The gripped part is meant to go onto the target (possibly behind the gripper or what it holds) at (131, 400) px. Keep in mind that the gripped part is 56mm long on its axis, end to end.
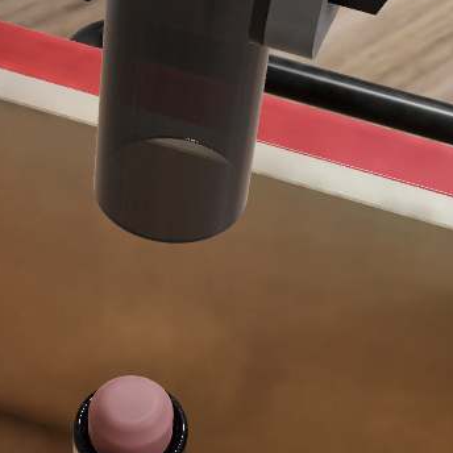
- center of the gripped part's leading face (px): (170, 188)
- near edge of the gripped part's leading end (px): (169, 243)
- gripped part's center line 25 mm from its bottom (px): (188, 22)
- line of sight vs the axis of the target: 32°
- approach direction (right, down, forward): [-0.06, 0.63, 0.78]
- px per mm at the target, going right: 7.4
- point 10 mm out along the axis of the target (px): (132, 360)
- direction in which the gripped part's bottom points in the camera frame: [-0.10, 0.71, 0.69]
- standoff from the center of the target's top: 34.8 mm
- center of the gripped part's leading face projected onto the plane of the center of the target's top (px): (162, 348)
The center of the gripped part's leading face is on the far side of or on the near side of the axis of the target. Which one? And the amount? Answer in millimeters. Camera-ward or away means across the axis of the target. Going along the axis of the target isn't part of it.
far side, 8.6 mm
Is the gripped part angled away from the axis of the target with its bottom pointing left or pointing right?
left
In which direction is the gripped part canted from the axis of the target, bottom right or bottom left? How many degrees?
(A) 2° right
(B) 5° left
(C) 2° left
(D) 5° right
C
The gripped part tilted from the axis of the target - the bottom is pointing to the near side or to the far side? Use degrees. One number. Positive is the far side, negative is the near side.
-7
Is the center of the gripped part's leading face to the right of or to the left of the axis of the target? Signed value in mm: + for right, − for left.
4.0
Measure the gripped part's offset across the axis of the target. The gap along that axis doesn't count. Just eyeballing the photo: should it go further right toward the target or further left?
It should go further left.
